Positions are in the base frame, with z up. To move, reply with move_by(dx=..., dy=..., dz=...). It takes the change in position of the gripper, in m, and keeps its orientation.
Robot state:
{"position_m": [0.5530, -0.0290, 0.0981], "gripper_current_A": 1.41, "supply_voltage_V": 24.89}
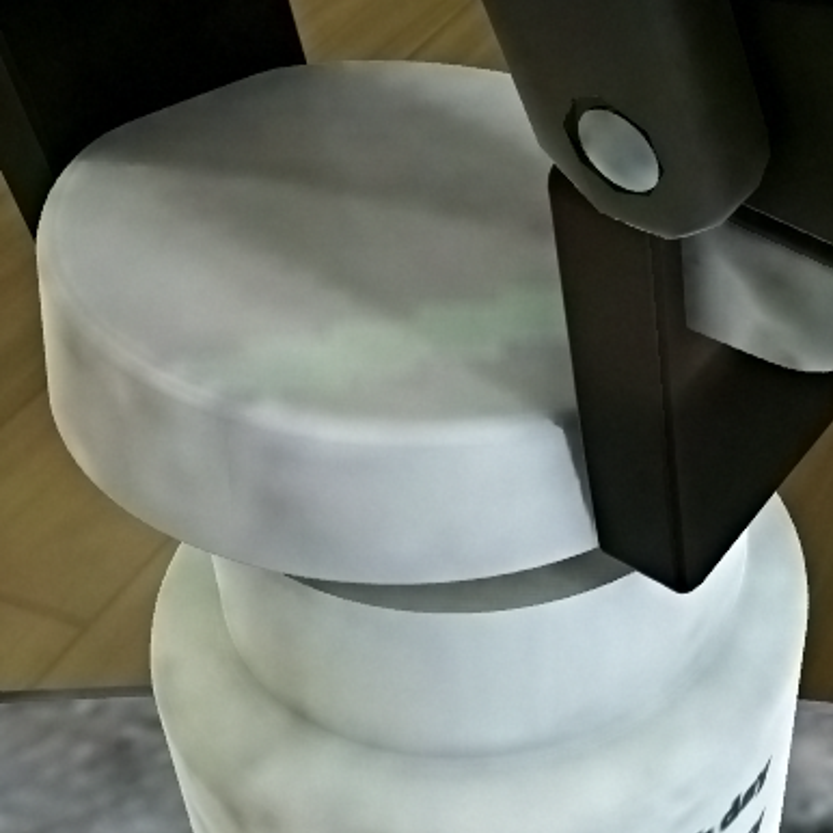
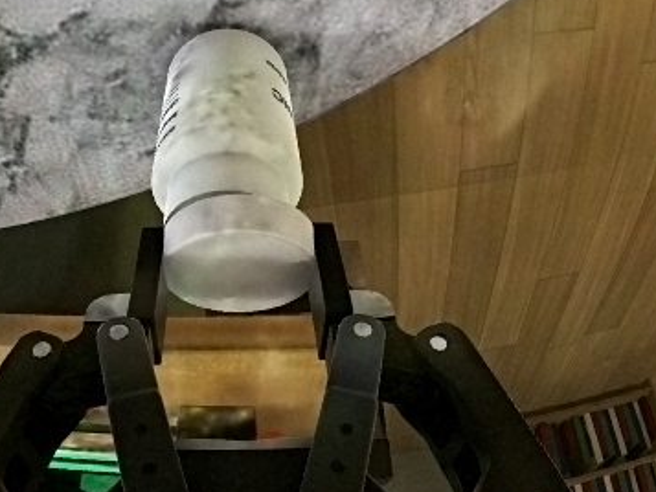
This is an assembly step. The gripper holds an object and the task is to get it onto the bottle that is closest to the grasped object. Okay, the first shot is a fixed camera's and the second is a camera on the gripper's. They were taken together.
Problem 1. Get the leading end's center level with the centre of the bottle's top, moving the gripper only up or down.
move_by(dx=0.0000, dy=0.0000, dz=-0.0040)
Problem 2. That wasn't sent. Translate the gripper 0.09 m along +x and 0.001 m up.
move_by(dx=0.0900, dy=0.0000, dz=0.0010)
